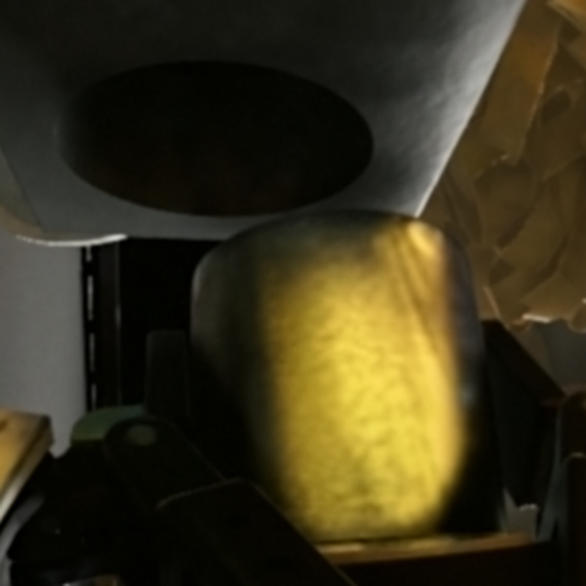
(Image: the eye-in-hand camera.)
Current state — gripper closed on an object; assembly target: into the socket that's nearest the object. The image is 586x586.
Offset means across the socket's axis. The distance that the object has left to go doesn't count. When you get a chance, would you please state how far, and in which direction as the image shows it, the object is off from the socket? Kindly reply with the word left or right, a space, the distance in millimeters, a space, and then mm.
right 23 mm
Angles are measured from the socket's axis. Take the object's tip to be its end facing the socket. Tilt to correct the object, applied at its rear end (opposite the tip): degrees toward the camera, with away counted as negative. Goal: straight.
-4.1°
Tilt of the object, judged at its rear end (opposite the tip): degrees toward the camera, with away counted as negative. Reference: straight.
4.1°
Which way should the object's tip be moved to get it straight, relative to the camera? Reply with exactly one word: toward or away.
toward
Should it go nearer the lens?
Yes
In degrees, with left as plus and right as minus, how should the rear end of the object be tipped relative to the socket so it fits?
+3.3°
